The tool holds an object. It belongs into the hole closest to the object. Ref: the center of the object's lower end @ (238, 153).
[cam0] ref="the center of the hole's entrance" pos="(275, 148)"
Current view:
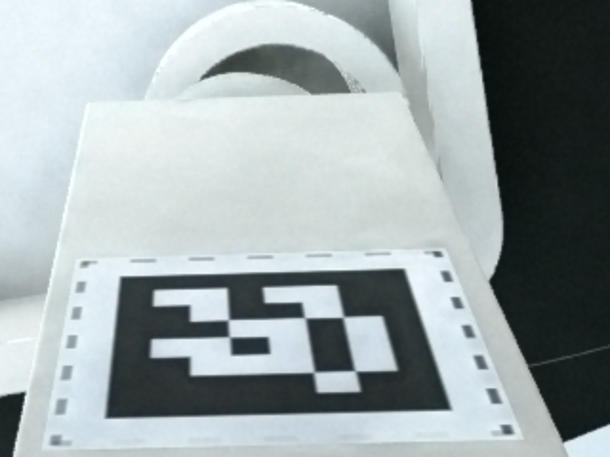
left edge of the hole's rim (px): (171, 147)
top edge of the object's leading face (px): (239, 69)
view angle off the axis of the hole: 8°
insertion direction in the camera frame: [0.04, -0.11, 0.99]
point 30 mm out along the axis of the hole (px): (289, 186)
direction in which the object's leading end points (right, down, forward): [0.03, -0.32, 0.95]
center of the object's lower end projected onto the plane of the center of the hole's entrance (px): (237, 149)
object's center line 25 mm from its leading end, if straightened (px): (243, 186)

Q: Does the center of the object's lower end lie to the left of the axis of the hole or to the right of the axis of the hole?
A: left

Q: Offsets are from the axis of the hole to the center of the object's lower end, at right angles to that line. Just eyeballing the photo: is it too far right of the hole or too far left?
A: It's too far left.

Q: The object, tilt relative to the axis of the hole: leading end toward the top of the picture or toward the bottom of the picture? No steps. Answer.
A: up

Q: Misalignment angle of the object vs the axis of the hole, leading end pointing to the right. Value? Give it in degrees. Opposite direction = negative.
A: -1
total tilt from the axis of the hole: 12°
